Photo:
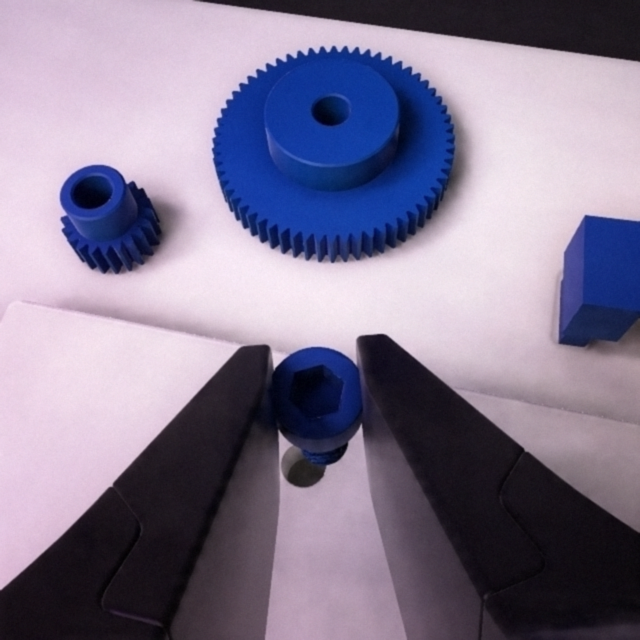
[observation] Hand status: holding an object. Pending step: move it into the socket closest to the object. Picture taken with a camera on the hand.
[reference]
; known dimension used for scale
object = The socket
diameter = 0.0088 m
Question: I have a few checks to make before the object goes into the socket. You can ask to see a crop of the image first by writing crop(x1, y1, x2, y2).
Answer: crop(220, 370, 400, 550)
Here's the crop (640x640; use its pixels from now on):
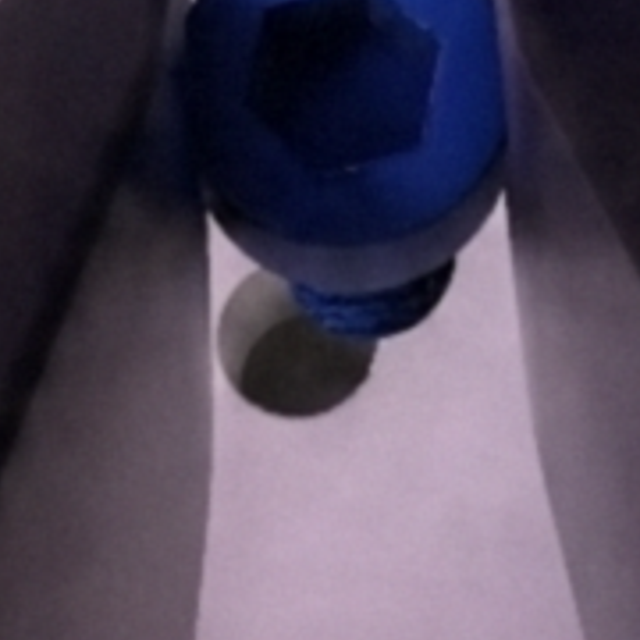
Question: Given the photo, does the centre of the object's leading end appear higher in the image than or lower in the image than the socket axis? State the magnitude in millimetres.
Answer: 2 mm lower
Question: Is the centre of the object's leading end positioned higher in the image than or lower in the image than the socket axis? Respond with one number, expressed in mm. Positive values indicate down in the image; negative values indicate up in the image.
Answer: 2
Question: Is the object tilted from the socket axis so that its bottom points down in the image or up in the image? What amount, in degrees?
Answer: 1 deg up
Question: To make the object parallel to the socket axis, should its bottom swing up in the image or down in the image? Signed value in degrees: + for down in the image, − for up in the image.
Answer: 1
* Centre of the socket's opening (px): (297, 336)
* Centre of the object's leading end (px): (369, 253)
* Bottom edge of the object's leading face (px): (369, 340)
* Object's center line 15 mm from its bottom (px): (357, 170)
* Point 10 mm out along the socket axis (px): (286, 295)
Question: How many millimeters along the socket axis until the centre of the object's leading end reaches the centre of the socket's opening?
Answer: Unclear from nearly end-on: roughly 19 to 35 mm. A look from the side would settle it.
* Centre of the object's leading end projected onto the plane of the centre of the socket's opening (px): (386, 369)
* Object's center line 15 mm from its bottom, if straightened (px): (356, 163)
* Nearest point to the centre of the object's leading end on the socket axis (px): (262, 214)
